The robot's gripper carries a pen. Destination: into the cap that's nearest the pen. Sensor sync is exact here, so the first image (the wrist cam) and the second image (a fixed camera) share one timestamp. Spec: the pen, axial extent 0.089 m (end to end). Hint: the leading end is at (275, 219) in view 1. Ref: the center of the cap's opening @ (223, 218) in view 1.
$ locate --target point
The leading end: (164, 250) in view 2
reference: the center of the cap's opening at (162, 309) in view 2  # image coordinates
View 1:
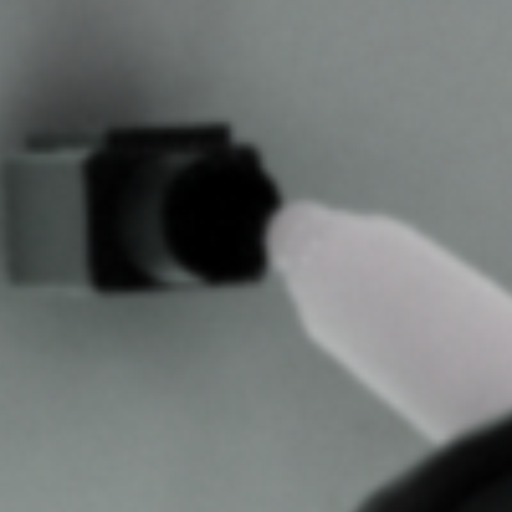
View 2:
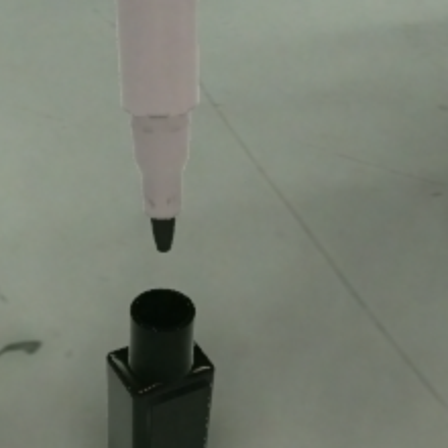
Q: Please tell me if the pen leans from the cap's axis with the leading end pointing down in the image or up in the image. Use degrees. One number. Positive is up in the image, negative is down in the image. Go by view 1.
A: +13
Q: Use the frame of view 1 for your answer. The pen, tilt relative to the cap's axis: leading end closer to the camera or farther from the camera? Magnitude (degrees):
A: 2° farther
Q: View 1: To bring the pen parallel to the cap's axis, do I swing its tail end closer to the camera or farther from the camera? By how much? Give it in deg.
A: 2° farther
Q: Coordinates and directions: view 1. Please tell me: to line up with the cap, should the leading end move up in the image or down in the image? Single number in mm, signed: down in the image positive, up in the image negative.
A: -0.1
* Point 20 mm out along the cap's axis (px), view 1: (327, 217)
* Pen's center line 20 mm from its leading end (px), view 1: (375, 294)
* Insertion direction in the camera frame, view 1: [-0.39, -0.04, 0.92]
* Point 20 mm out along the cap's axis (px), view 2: (168, 182)
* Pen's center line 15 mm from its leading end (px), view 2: (160, 132)
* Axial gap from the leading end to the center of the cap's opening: 9.9 mm
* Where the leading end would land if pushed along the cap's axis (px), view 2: (161, 309)
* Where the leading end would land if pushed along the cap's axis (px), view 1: (225, 219)
